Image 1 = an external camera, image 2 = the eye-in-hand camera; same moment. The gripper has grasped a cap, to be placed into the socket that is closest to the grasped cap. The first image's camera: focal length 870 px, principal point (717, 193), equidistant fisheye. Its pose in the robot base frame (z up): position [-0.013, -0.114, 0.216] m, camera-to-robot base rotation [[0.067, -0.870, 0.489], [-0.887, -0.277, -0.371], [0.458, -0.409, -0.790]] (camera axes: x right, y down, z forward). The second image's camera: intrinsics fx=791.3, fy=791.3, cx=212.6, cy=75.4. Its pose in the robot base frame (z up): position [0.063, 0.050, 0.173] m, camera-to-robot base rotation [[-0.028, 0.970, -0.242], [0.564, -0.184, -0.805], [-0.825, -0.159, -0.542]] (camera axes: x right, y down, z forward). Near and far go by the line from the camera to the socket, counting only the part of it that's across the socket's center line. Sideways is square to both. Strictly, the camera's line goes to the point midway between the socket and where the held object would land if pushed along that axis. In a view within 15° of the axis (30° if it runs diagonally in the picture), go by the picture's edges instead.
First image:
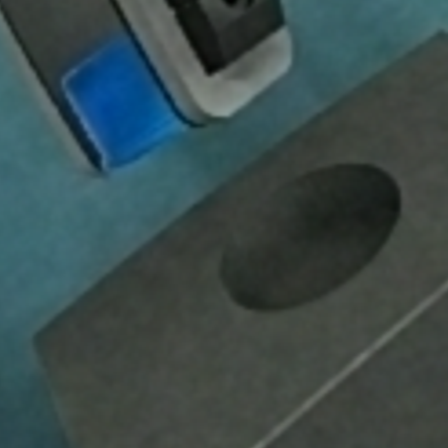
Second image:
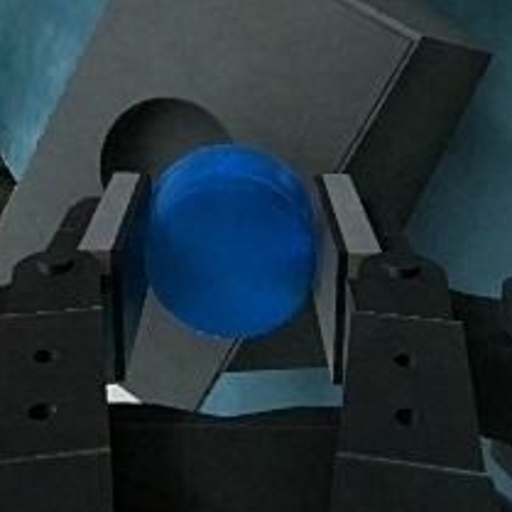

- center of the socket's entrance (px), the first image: (307, 231)
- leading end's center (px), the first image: (183, 119)
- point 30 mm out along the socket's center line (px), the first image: (223, 82)
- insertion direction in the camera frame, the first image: [0.15, 0.74, 0.65]
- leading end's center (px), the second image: (230, 222)
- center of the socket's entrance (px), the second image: (168, 172)
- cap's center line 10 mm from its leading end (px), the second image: (230, 245)
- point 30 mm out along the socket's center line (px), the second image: (114, 203)
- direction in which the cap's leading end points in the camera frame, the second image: [0.02, -0.24, 0.97]
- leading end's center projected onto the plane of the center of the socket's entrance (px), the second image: (255, 198)
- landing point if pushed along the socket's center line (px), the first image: (237, 209)

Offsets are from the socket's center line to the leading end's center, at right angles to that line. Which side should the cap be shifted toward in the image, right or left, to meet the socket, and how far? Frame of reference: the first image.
Right, 8 mm

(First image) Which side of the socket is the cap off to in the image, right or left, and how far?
Left, 8 mm

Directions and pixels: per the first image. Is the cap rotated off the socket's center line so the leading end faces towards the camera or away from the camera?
towards

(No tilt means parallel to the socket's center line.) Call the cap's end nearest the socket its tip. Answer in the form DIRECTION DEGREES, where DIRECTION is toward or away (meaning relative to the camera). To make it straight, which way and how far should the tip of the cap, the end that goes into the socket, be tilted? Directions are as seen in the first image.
away 18

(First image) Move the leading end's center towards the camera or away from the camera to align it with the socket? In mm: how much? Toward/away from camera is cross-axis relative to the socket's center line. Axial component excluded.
19 mm towards

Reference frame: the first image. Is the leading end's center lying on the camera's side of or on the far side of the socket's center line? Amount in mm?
19 mm to the far side

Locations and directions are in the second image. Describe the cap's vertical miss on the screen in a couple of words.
Too far down
